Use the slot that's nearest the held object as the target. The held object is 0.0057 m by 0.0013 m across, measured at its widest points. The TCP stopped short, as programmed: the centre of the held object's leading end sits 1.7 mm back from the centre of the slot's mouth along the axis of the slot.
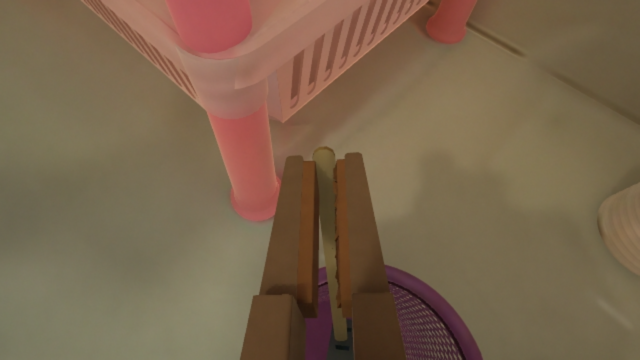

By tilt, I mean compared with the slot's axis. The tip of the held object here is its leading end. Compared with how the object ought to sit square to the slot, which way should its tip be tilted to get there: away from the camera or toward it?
Toward it
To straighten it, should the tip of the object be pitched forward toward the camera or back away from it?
The tip should be pitched forward toward the camera.
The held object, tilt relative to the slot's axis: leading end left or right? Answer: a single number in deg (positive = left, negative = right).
0.2
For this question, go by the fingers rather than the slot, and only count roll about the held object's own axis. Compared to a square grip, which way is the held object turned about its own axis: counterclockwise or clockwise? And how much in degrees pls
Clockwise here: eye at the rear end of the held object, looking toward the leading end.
1.5° counterclockwise
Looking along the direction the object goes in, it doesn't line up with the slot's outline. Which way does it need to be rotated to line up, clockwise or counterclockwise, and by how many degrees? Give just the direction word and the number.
clockwise 9.4
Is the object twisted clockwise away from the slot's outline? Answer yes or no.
No
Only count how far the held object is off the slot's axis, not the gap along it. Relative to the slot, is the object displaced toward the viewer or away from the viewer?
Away from the viewer
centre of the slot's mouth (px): [342, 347]
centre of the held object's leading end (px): [341, 339]
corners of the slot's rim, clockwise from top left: [335, 344], [349, 346], [349, 350], [334, 349]
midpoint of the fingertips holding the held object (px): [325, 173]
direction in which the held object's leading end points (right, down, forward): [0.08, 0.76, 0.65]
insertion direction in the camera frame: [0.10, 0.89, 0.45]
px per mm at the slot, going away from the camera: 2.0
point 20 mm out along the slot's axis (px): [338, 316]
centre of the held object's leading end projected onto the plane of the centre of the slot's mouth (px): [341, 342]
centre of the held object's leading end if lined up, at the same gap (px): [341, 345]
